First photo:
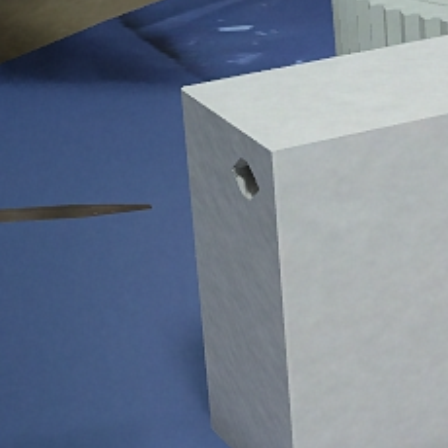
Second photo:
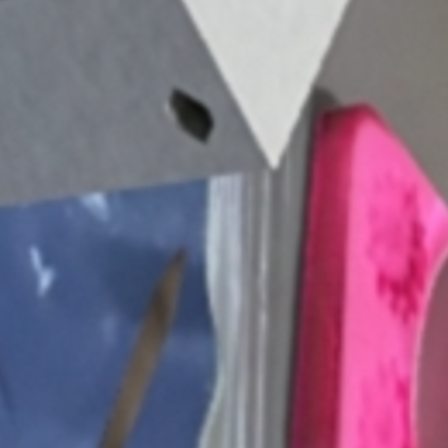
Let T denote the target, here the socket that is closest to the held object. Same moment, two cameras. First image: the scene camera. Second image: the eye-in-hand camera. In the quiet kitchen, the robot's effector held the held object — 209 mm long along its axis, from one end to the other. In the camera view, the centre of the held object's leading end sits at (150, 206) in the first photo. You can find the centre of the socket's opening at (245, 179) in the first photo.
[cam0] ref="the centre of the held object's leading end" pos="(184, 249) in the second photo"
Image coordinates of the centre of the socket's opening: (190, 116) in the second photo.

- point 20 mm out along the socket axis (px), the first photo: (112, 208)
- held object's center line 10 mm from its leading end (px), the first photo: (78, 211)
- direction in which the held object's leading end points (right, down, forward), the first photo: [0.89, -0.08, 0.45]
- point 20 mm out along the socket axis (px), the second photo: (136, 226)
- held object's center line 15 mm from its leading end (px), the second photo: (153, 333)
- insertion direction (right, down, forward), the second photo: [0.36, -0.67, 0.66]
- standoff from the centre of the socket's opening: 17 mm
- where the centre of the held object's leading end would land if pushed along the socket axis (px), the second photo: (227, 156)
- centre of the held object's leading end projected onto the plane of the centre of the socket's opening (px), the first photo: (265, 181)

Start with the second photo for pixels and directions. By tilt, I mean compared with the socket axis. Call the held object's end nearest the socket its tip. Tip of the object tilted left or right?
Left

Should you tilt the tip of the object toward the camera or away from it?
toward

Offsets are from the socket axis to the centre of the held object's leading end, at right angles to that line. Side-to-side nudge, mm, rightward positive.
-6 mm

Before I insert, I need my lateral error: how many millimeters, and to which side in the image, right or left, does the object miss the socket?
6 mm, right

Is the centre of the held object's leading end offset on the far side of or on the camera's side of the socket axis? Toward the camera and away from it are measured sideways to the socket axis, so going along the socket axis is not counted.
far side

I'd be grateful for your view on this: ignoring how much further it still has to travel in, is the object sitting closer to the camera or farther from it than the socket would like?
farther
